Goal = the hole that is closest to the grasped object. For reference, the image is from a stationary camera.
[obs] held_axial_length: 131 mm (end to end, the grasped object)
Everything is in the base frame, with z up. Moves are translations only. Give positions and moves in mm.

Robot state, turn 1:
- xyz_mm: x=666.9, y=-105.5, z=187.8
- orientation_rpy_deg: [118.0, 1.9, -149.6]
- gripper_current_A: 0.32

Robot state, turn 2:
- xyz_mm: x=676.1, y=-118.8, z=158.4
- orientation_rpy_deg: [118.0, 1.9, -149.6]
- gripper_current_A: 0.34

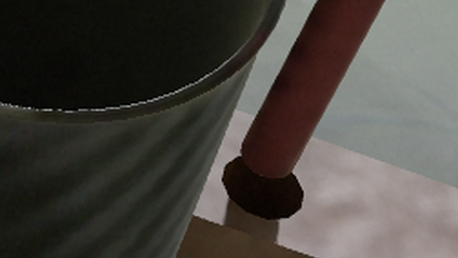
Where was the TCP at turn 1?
x=666.9, y=-105.5, z=187.8
